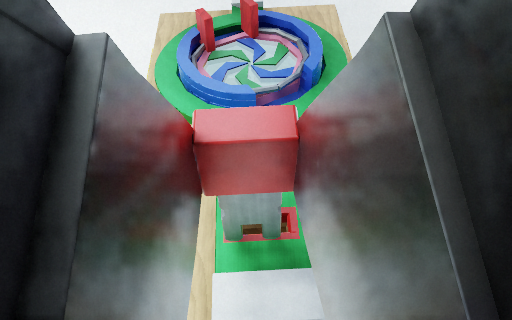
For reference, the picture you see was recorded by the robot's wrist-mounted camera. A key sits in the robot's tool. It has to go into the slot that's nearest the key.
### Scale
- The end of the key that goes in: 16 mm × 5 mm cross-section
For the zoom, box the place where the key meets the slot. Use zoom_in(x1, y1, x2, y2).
zoom_in(170, 60, 420, 310)
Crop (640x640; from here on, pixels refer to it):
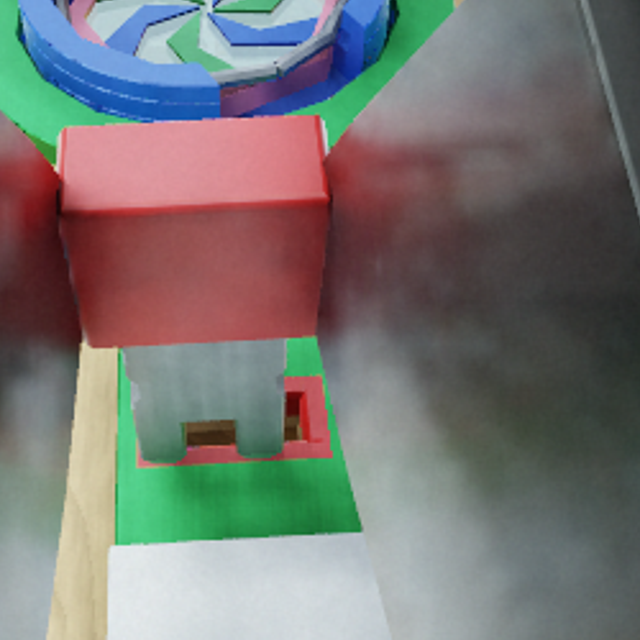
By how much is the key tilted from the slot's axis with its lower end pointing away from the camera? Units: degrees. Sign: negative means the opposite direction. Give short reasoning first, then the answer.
If it were straight, the key would be seen about 33° from end-on
It's seen about 26° from end-on
Its tail end leans 33 - 26 = 7° closer to the camera, so its lower end points farther from the camera
=> 7
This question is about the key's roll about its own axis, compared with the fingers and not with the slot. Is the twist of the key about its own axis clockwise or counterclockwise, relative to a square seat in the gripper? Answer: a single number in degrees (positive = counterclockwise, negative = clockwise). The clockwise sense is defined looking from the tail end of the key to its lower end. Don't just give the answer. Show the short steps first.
Across its lower end, its midline runs from (149, 455) to (273, 448)
Square in the fingers, that would run from (149, 455) to (273, 449)
So it's rolled about 0°
=> 0
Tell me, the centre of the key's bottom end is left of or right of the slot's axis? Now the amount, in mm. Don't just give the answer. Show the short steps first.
Lower end at (211, 452), slot at (231, 420)
Gap along the axis ≈ 2.5 mm
Pushed straight in, it lands at (212, 464)
Its miss has a component of 21.7 px left
Scale that way ≈ 8.39 px/mm
Offset = 21.7 / 8.39 = 2.6 mm
=> Left, 2.6 mm
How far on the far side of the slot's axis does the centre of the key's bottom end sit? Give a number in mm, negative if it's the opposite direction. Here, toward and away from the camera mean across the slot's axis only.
-6.0
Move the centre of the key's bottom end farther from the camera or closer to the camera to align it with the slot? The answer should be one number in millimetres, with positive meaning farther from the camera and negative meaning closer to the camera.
6.0
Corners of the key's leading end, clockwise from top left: (149, 442), (272, 435), (274, 462), (150, 469)
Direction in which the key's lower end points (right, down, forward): [0.02, 0.58, 0.81]
